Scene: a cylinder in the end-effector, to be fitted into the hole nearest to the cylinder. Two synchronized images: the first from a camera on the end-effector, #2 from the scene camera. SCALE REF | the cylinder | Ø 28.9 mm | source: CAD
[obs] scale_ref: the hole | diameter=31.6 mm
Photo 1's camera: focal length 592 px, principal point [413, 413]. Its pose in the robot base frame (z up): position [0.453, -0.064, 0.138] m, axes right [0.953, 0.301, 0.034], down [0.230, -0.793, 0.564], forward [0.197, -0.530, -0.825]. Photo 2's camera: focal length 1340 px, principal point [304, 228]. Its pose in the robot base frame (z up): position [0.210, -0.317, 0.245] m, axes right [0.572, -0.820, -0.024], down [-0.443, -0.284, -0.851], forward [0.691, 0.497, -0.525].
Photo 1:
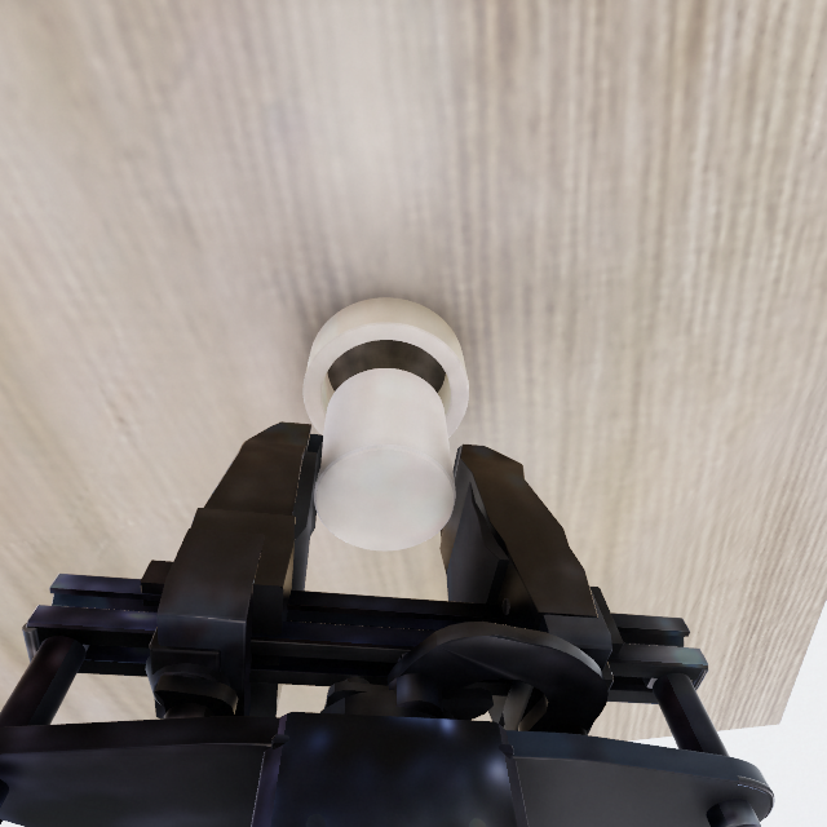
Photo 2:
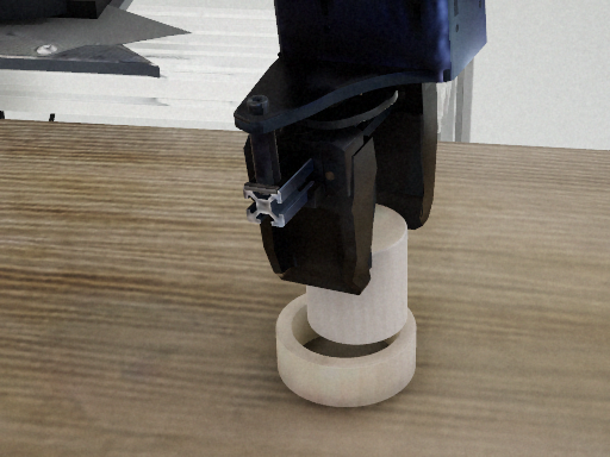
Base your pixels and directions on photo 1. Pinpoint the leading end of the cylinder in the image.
[385, 419]
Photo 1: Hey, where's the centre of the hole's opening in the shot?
[386, 398]
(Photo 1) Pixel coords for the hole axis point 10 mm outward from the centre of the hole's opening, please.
[386, 422]
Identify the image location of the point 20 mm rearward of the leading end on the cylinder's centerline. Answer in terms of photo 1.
[385, 471]
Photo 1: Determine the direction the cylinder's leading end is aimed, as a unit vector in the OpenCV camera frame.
[-0.03, -0.55, 0.83]
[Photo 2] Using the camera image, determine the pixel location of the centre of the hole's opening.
[345, 323]
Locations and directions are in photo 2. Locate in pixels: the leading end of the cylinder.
[357, 315]
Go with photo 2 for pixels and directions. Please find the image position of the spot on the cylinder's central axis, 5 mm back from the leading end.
[357, 301]
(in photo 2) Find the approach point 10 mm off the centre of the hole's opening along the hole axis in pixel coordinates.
[345, 295]
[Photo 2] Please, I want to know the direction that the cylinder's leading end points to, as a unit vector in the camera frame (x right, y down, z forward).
[0.04, 0.85, 0.52]
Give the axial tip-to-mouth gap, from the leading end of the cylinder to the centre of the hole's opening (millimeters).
3.8 mm
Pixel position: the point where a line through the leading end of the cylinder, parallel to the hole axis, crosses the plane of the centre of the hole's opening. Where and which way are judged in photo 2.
[357, 326]
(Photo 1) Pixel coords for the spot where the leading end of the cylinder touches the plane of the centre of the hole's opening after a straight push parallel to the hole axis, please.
[385, 410]
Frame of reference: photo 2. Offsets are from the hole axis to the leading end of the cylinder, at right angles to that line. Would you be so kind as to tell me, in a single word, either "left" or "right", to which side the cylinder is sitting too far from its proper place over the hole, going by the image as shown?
right
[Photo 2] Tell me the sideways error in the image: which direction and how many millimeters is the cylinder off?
Right, 3.3 mm
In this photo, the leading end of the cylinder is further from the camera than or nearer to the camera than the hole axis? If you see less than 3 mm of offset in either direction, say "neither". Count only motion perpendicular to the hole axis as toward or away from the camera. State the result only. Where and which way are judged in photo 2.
neither
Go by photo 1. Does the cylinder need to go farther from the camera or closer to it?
Closer to the camera, by 3.5 mm.
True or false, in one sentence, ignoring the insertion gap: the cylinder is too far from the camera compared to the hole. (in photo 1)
True, it is too far from the camera.
